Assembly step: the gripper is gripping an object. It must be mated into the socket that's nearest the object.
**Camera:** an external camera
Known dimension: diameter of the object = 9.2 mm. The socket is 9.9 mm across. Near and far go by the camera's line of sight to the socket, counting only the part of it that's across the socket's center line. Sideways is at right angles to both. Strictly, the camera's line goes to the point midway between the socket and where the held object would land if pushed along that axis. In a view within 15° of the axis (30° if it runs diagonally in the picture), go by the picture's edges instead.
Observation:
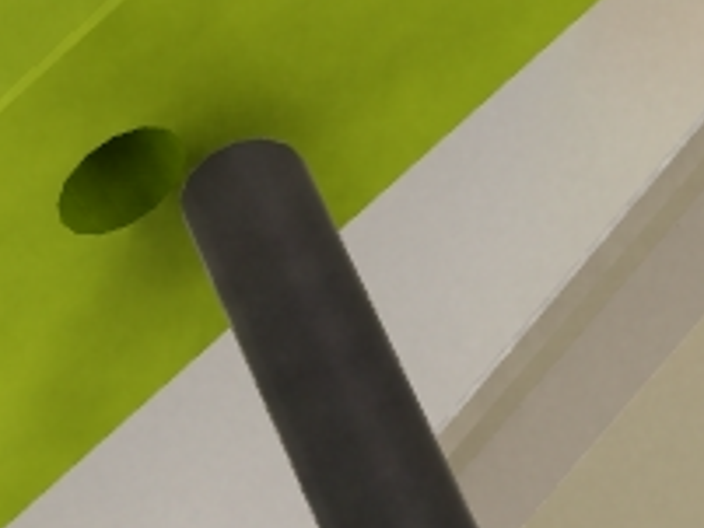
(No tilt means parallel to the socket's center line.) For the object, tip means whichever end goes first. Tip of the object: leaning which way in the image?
Right
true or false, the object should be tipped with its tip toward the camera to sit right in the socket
true
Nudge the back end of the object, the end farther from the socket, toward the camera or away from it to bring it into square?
Away from it
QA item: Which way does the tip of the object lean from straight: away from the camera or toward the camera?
The tip leans 6° away from the camera.
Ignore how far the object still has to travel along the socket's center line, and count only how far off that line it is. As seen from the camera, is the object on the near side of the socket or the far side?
far
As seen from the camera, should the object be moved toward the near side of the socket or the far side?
near
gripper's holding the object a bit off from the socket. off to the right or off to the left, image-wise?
to the right
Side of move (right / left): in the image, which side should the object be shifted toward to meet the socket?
Left
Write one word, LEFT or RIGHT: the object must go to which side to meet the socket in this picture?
LEFT
